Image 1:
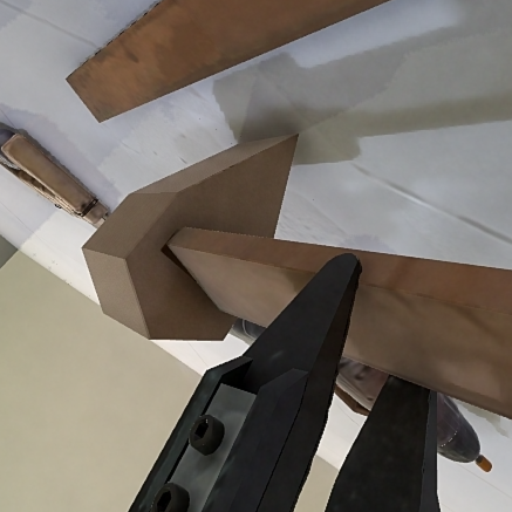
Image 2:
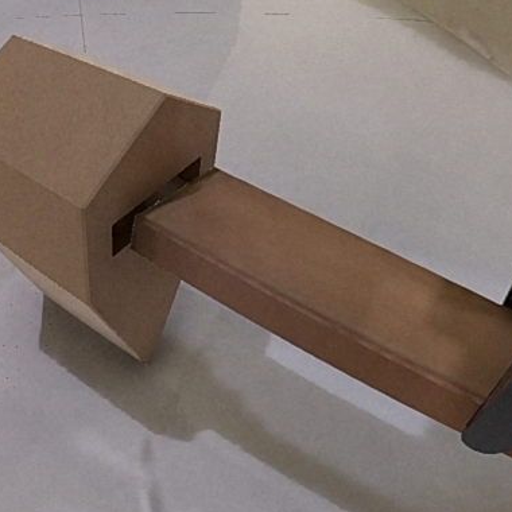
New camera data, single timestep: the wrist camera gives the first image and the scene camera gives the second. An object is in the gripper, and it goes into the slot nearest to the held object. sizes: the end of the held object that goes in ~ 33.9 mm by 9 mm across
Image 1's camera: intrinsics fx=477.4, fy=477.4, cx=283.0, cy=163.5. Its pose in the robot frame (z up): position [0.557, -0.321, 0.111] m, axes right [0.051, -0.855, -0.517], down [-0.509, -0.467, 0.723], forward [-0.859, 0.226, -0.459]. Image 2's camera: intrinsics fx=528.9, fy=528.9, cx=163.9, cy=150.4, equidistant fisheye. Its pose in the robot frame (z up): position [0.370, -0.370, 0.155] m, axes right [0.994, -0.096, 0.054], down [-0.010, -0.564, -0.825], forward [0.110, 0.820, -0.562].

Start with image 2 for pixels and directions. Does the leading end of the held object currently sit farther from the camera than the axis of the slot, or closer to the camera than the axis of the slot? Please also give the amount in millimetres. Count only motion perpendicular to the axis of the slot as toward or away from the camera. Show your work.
Image 2: leading end at [172, 203], slot at [159, 203]
Image 1: leading end at [201, 268], slot at [201, 268]
Let g be the gap along the axis, d the offset away from image 2's camera, and s the offset downward in image 2
s ≈ -1.6 mm
In image 2 it looks 2.7 mm out along the axis: 0.9 g + 0.44 d = 2.7
In image 1 it looks 0.2 mm across the axis (down is positive): -0.94 d - 0.34 s = 0.2
Solving: g = 2.8 mm, d = 0.4 mm
So: farther, 0.4 mm
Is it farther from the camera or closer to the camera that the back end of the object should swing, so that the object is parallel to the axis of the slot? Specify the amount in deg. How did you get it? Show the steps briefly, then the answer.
If it were straight, the object would be seen about 65° from end-on
It's seen about 64° from end-on
Its back end leans 65 - 64 = 1° closer to the camera, so its leading end points farther from the camera
So: farther, 1 degree
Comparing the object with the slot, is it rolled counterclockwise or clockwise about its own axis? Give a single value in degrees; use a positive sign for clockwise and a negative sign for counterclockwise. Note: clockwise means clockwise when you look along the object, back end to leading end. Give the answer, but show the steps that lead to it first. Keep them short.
Across its leading end, its midline runs from [169, 218] to [175, 187]
Matched to the slot, that would run from [171, 217] to [173, 188]
So it's rolled about 9° clockwise
So: +9
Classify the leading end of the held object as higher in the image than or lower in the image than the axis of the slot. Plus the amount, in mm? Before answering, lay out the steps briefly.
Leading end at [172, 203], slot at [159, 203]
Gap along the axis ≈ 2.8 mm
Pushed straight in, it lands at [163, 198]
Its miss has a component of 6.5 px up in the image
Scale that way ≈ 4.13 px/mm
Offset = 6.5 / 4.13 = 1.6 mm
So: higher, 1.6 mm
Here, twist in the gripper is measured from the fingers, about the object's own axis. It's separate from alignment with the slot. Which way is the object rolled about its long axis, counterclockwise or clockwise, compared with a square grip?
clockwise
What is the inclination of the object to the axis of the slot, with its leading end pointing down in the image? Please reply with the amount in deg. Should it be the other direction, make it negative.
-1
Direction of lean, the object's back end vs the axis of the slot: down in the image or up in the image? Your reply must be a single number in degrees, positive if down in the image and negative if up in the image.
+1
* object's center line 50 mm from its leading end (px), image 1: [287, 291]
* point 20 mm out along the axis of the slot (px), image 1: [229, 274]
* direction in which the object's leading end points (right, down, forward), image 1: [-0.63, 0.04, 0.78]
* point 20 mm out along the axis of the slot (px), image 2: [230, 240]
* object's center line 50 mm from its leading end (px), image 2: [362, 302]
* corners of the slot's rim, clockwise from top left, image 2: [111, 225], [201, 155], [197, 186], [112, 257]
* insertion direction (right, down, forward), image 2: [-0.80, -0.37, 0.47]
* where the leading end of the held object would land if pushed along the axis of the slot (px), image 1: [197, 268]
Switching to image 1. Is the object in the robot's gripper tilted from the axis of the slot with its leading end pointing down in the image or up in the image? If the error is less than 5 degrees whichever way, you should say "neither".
neither
